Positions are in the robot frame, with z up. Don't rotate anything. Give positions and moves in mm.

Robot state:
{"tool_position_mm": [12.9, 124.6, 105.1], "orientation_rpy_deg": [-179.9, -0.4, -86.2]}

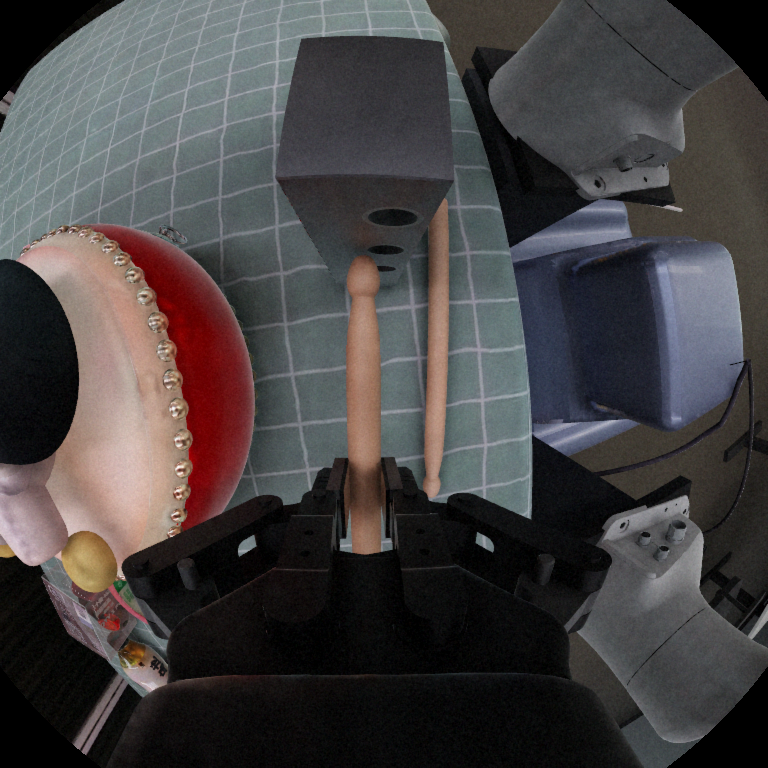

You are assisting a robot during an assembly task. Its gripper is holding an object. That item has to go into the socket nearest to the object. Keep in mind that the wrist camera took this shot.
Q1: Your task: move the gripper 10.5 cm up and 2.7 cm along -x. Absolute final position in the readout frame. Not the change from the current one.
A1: [-14.1, 124.6, 210.1]
